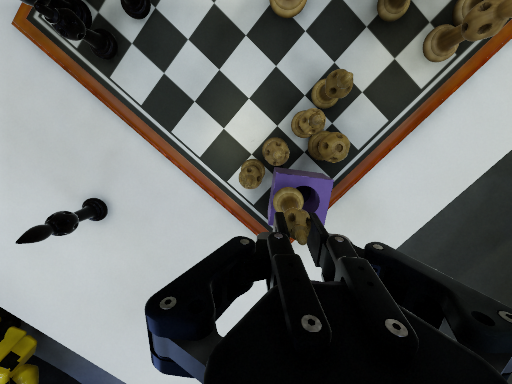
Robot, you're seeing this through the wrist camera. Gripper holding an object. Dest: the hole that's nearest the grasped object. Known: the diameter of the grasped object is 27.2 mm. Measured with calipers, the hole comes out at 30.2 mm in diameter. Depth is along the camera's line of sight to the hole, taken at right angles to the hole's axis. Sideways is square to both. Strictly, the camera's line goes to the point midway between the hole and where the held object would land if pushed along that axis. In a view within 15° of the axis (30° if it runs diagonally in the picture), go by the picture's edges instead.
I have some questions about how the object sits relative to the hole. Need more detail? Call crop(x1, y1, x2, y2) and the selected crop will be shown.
crop(230, 170, 330, 270)
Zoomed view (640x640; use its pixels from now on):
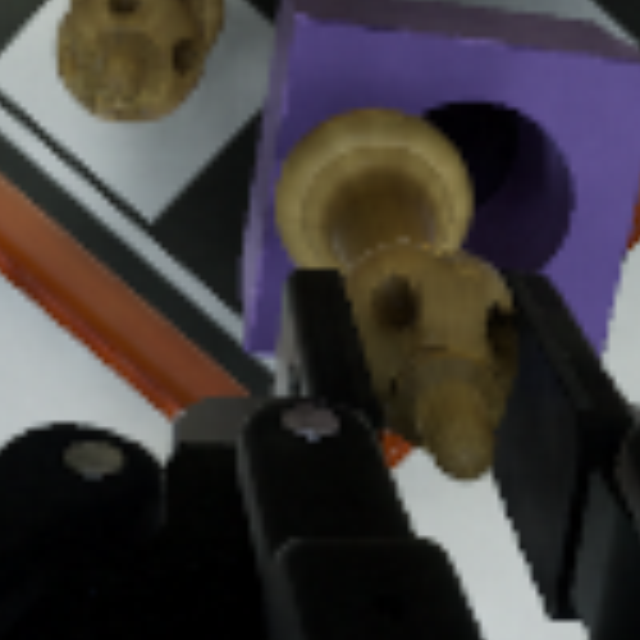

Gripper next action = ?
Tilt the object's rear end 7° nearer to the camera, pivoting on its leading end. Shift the object 12.0 mm to the right and 9.1 mm further from the camera. Then push it straight in.
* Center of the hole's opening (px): x=468, y=202
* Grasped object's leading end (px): x=369, y=195
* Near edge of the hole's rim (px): x=423, y=111
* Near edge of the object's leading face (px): x=328, y=115
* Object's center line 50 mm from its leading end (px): x=433, y=369
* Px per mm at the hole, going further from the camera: 6.6
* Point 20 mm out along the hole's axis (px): x=494, y=245
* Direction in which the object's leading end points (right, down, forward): [0.00, -0.34, 0.94]

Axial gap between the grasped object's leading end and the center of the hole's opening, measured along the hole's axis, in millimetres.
Unclear from this far: about 0 to 9 mm. A closer look would help.
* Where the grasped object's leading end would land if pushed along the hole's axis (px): x=365, y=185
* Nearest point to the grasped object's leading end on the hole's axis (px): x=474, y=213
